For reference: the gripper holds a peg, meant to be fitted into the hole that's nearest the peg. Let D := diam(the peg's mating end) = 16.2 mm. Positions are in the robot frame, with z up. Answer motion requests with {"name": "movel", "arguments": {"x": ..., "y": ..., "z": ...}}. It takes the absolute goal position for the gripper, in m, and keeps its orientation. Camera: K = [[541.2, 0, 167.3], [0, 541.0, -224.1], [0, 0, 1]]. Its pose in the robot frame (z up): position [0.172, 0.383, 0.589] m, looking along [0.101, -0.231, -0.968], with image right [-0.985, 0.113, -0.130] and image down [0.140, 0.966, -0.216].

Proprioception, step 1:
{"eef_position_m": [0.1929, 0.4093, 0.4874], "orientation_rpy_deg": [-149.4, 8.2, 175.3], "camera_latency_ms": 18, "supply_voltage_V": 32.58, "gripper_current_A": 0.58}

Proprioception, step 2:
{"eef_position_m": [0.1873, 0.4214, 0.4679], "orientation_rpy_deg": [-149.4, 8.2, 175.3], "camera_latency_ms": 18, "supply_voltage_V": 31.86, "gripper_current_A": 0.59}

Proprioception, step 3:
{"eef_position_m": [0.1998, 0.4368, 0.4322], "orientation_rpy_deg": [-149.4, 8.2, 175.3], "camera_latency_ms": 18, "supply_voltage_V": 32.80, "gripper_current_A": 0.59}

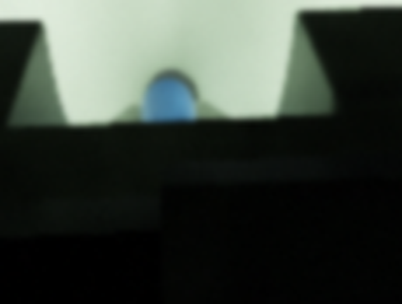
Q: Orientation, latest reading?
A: [-149.4, 8.2, 175.3]
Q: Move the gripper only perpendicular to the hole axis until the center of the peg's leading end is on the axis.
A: {"name": "movel", "arguments": {"x": 0.1992, "y": 0.4365, "z": 0.4322}}
